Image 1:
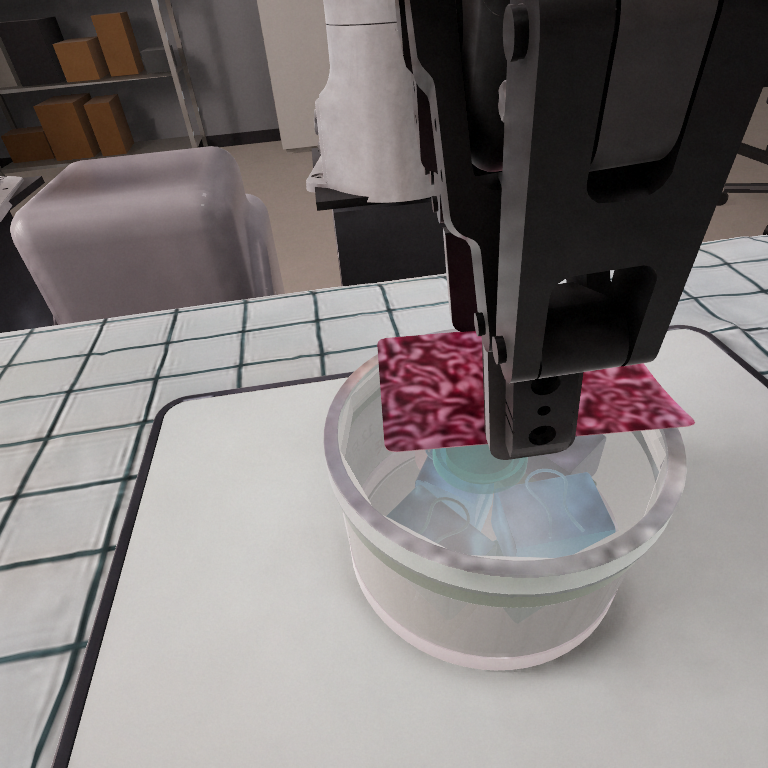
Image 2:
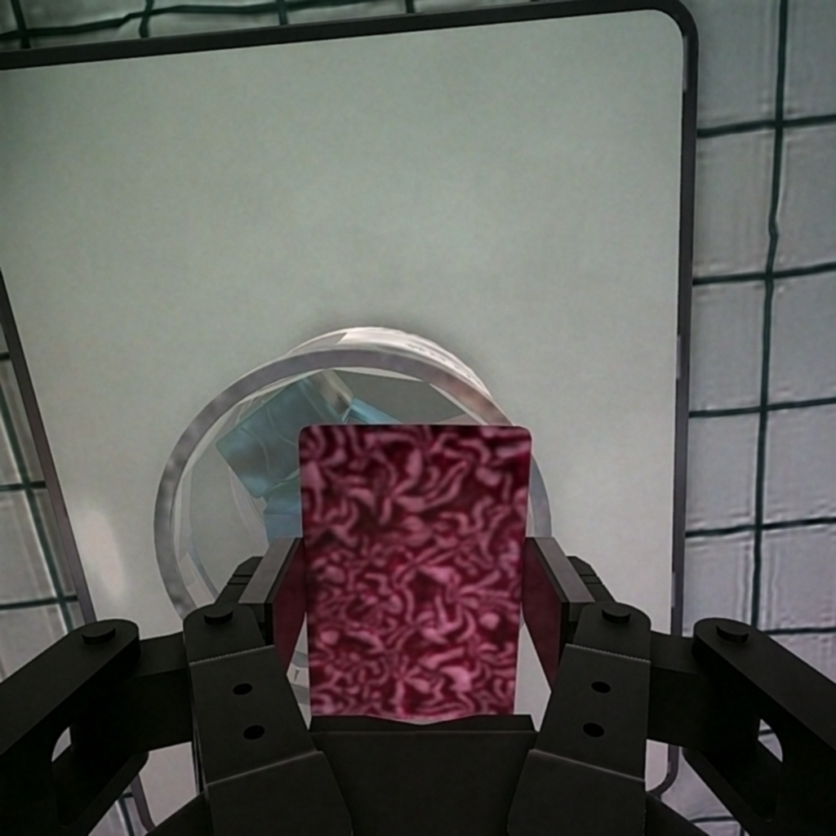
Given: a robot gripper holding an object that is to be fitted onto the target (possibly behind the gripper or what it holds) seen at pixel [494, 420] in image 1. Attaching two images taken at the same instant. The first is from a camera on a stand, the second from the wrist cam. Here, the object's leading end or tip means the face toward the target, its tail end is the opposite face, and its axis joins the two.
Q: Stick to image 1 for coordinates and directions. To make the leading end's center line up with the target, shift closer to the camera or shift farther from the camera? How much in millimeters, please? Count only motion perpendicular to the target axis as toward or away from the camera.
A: Closer, 17.1 mm
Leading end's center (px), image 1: (516, 384)
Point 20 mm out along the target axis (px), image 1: (499, 366)
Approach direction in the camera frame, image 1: [0.06, 0.78, 0.62]
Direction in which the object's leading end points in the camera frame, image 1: [0.05, 0.78, 0.63]
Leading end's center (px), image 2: (411, 582)
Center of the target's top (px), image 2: (354, 545)
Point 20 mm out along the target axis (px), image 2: (348, 586)
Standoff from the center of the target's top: 0.9 mm
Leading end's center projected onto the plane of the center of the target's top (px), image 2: (411, 580)
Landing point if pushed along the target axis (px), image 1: (515, 386)
